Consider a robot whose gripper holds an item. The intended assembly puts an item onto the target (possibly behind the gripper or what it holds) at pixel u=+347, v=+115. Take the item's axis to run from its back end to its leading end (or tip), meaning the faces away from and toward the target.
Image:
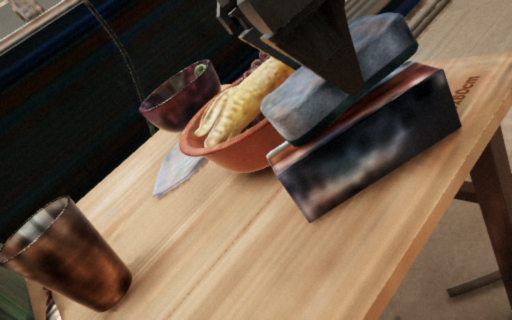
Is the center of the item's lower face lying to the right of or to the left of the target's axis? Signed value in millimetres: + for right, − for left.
3.5
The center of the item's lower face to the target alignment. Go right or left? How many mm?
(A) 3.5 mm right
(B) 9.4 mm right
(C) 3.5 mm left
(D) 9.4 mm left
C
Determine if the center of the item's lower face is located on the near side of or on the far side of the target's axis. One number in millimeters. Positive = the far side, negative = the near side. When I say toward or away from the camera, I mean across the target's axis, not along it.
8.3
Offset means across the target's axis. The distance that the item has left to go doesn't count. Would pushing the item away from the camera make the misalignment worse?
Yes
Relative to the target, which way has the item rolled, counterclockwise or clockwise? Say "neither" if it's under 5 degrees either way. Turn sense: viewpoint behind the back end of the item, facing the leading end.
neither
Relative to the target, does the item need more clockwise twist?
Yes.
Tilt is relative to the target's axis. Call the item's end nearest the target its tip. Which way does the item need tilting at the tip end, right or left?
Left
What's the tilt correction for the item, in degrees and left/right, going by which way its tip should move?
8° left
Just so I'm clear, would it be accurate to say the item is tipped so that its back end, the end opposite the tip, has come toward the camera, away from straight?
No
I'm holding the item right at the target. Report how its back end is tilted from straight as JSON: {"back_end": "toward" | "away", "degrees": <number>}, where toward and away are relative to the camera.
{"back_end": "away", "degrees": 4}
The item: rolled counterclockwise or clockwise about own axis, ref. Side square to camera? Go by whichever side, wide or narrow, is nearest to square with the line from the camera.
Counterclockwise
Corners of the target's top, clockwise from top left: (264, 154), (410, 59), (444, 68), (277, 177)
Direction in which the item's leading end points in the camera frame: [0.63, 0.69, 0.37]
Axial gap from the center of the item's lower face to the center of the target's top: 15.5 mm
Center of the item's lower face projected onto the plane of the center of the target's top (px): (348, 108)
